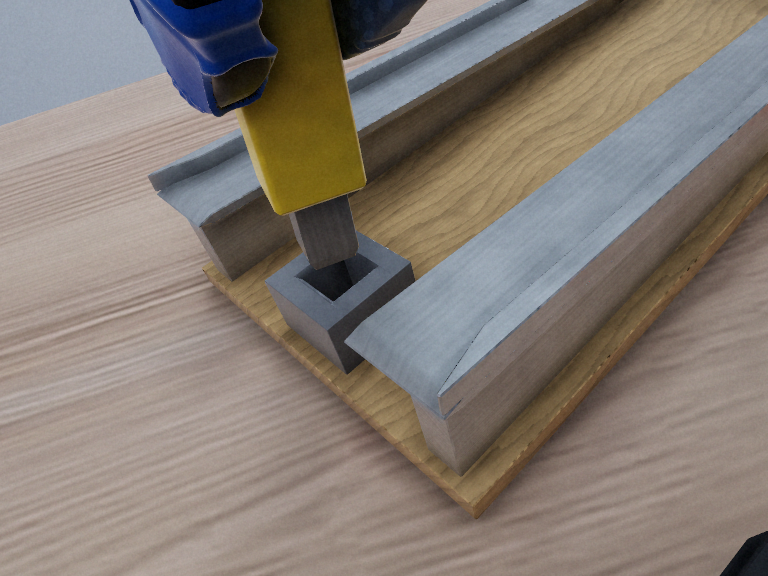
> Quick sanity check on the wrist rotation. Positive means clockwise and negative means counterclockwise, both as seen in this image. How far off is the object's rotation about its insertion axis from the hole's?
19°
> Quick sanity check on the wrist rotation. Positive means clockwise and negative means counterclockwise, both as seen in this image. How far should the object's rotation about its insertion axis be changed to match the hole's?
-19°
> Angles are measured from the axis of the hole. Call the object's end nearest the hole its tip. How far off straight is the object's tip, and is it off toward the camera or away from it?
5°, toward the camera
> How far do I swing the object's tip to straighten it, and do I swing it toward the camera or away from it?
5°, away from the camera
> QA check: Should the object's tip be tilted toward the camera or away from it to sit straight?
The tip should be tilted 5° away from the camera.
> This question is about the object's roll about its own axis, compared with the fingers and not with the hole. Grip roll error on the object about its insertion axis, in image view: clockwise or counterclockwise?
clockwise
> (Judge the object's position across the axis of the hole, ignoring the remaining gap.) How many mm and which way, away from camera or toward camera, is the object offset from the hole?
5.3 mm toward the camera.
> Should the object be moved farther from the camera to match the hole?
Yes
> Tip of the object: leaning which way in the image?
Left
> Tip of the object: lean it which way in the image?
Right
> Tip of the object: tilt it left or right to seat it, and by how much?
Right by 5°
